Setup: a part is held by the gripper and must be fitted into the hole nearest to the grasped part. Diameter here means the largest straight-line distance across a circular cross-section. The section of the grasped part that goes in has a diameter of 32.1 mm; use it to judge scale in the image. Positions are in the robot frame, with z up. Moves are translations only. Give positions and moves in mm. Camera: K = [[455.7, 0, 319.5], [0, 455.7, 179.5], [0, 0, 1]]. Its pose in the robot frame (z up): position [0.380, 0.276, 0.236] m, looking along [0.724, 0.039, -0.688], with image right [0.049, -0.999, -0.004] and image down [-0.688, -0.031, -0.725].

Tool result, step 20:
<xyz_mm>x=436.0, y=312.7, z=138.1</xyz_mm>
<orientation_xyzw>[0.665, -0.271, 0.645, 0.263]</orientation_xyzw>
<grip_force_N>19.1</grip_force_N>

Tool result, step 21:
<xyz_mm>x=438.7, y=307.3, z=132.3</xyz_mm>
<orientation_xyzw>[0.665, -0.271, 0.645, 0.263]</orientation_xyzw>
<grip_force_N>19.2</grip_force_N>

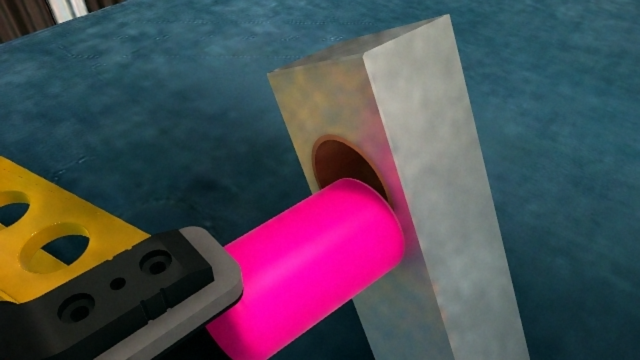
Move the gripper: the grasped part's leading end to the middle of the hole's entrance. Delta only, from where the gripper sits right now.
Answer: x=7.6, y=4.9, z=7.7
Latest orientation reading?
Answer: [0.665, -0.271, 0.645, 0.263]
